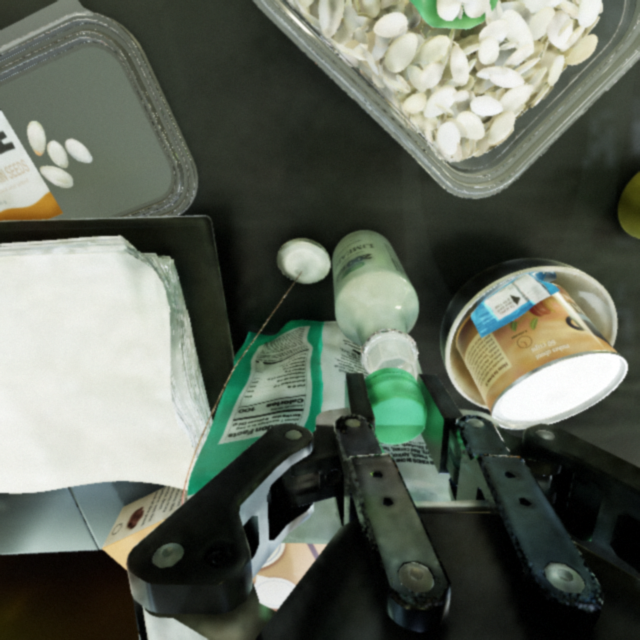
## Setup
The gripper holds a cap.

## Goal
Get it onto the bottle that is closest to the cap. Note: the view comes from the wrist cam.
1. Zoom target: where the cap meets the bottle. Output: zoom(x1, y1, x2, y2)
zoom(330, 340, 440, 450)
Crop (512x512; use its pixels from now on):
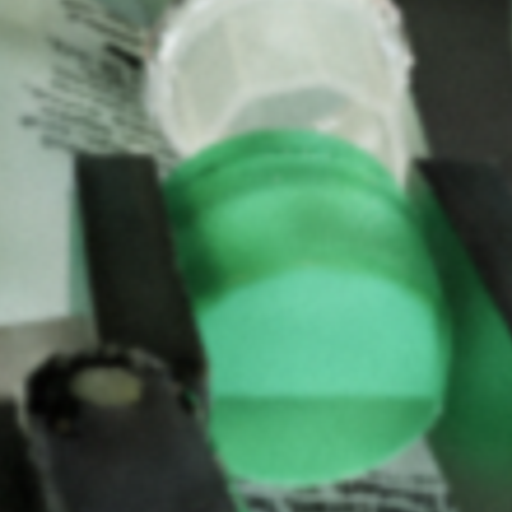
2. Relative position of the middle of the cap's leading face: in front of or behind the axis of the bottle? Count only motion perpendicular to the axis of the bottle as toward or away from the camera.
Behind
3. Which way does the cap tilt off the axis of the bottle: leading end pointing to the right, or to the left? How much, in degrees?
0.3° left
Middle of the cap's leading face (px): x=273, y=242
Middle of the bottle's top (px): x=301, y=167
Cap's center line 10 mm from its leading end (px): x=290, y=314
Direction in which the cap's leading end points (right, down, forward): [-0.01, -0.47, 0.88]
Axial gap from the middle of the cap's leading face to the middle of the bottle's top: 7.0 mm
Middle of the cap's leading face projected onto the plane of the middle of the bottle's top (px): x=262, y=197
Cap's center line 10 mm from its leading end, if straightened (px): x=289, y=312
